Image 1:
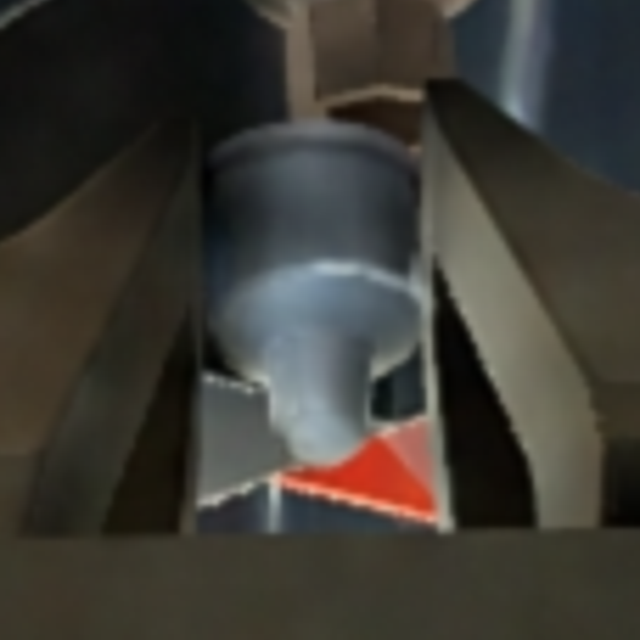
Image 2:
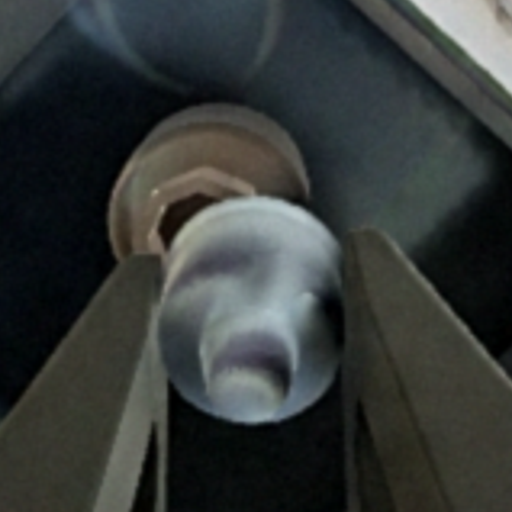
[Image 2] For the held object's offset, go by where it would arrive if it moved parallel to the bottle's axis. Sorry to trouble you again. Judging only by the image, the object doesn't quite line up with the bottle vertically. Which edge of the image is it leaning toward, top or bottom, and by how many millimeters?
Bottom, 2.6 mm
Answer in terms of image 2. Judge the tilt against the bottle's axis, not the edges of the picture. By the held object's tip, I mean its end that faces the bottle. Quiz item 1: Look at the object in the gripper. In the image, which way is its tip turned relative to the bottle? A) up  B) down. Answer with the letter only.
A
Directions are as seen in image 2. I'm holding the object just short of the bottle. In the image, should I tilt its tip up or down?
Down
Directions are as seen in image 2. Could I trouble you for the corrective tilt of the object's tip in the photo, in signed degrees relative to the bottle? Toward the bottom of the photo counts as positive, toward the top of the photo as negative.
+10°
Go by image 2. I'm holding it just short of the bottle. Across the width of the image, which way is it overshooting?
To the right.
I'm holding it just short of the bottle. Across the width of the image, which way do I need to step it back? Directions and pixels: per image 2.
To the left.
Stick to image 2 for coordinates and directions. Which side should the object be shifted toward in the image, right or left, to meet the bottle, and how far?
Left, 5.6 mm
